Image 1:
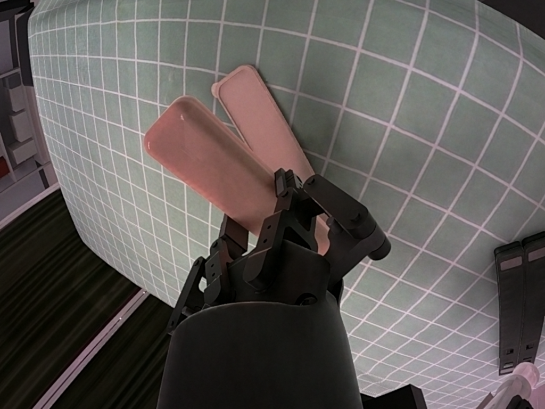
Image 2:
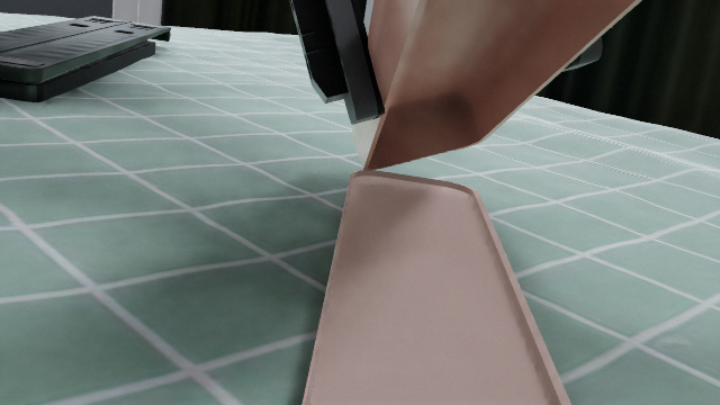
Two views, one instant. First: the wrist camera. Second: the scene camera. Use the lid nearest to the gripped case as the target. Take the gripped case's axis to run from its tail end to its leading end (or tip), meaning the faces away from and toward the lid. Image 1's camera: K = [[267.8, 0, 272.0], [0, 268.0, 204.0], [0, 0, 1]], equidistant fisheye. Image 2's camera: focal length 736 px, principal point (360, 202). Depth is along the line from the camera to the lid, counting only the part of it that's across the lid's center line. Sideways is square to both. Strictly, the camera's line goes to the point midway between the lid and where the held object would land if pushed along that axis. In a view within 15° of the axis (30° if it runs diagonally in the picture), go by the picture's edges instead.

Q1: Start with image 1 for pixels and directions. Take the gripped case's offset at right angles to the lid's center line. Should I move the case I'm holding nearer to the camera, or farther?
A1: I should move it nearer.
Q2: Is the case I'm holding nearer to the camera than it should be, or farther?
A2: It's farther than it should be.
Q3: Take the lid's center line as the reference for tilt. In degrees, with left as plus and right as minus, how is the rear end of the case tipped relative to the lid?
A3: -28°
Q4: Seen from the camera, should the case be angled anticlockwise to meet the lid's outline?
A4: No
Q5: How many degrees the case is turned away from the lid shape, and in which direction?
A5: 6° counterclockwise
